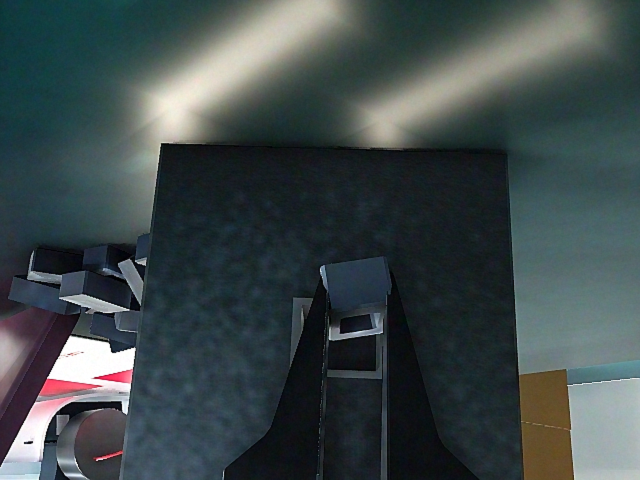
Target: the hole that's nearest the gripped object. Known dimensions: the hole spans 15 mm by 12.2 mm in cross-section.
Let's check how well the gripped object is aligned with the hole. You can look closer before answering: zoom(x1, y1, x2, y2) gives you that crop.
zoom(260, 230, 430, 400)
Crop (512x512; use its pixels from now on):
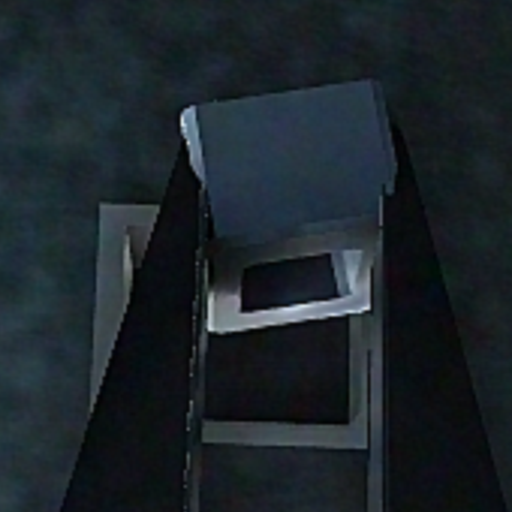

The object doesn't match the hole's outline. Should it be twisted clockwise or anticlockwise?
clockwise

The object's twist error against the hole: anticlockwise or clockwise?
The twist error is anticlockwise.

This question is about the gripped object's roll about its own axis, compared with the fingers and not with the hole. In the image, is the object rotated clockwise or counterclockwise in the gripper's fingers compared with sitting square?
counterclockwise

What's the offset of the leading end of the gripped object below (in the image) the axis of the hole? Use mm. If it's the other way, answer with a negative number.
-2

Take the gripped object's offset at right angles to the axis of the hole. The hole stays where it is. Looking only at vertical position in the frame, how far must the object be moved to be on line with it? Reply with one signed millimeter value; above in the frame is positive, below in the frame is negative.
-2 mm

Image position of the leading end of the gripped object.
(280, 261)

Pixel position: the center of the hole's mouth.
(241, 323)

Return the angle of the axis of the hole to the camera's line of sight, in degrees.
12.3°

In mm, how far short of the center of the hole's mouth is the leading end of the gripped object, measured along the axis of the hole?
Unclear from nearly end-on: probably 1 to 16 mm. A side view would help.

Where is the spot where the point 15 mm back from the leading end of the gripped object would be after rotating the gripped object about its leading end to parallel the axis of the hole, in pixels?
(289, 193)

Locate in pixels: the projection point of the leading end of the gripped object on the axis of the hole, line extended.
(243, 290)

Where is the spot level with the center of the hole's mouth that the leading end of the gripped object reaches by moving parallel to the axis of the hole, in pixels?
(275, 297)
